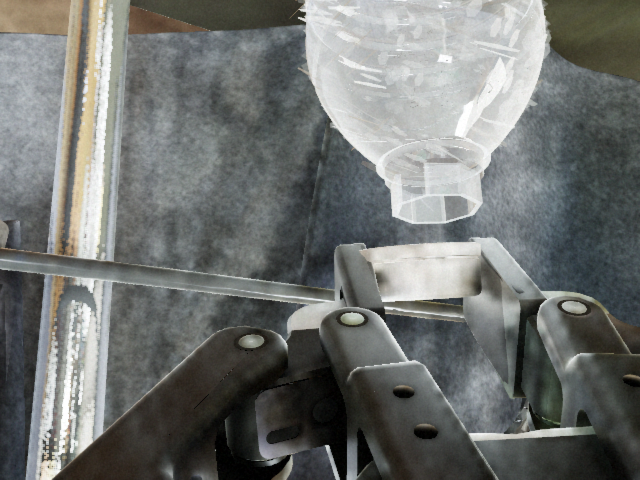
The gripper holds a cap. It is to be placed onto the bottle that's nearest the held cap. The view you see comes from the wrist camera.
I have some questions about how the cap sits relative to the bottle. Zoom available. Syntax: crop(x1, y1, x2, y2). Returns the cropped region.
crop(290, 120, 540, 370)
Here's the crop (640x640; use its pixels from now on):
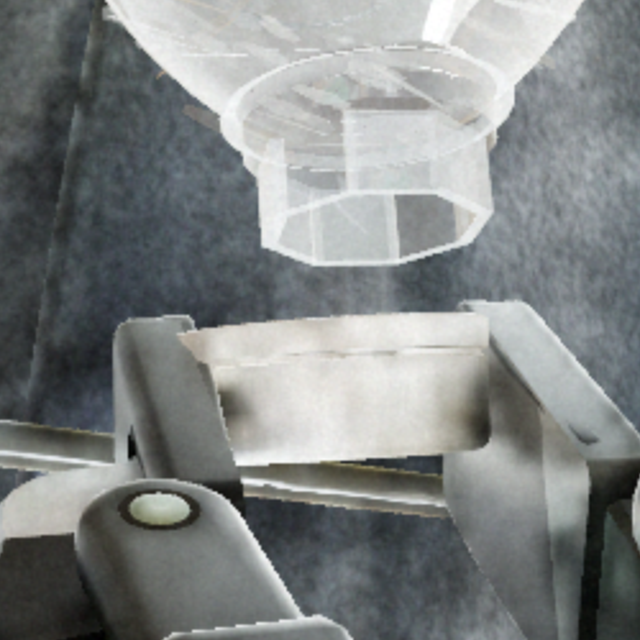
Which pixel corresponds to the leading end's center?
(327, 326)
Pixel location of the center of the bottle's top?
(375, 229)
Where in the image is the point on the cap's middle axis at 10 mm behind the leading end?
(335, 436)
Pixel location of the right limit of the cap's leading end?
(486, 316)
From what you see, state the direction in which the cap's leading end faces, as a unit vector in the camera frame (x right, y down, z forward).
[-0.06, -1.00, 0.08]
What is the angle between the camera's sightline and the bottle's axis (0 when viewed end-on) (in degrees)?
70
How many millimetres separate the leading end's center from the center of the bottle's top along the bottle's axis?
13.7 mm
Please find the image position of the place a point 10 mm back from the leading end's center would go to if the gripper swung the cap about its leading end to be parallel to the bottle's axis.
(335, 433)
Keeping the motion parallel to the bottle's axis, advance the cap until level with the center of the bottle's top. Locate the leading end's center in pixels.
(317, 187)
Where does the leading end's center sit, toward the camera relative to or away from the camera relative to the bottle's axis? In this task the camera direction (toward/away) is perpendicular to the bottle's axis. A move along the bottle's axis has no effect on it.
toward
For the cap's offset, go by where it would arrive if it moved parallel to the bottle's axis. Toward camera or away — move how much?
12.8 mm away from the camera.
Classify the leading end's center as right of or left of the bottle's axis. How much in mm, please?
5.2 mm left
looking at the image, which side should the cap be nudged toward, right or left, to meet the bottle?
right
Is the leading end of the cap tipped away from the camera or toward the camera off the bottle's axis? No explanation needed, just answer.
toward
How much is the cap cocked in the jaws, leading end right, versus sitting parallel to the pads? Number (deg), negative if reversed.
-1
